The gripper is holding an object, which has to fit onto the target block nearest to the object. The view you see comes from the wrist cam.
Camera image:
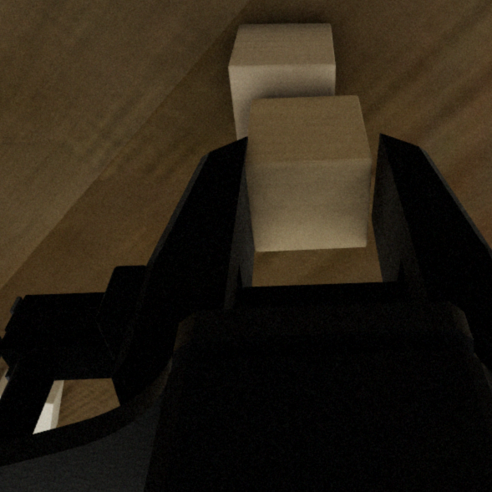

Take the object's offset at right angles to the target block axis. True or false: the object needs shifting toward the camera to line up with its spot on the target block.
True
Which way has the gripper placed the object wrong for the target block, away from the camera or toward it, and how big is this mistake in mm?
Away from the camera, 7.0 mm.
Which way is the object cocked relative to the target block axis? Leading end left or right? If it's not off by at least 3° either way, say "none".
none
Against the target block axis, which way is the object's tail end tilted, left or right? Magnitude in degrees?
0.9° right
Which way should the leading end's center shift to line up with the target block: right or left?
Left
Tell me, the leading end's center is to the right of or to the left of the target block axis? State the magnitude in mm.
6.4 mm right
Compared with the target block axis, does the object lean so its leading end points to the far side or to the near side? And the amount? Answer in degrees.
0.9° to the far side
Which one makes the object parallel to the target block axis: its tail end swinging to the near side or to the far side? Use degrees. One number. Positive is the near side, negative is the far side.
-0.9
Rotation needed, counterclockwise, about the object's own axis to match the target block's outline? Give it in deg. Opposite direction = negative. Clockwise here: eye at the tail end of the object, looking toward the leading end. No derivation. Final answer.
-1.1
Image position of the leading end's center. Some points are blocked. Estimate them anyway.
[306, 139]
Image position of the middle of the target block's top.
[284, 111]
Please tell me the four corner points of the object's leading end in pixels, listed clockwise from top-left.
[251, 97], [358, 93], [355, 175], [260, 179]
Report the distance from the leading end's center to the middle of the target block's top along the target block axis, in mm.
3.2
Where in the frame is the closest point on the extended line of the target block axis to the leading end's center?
[283, 117]
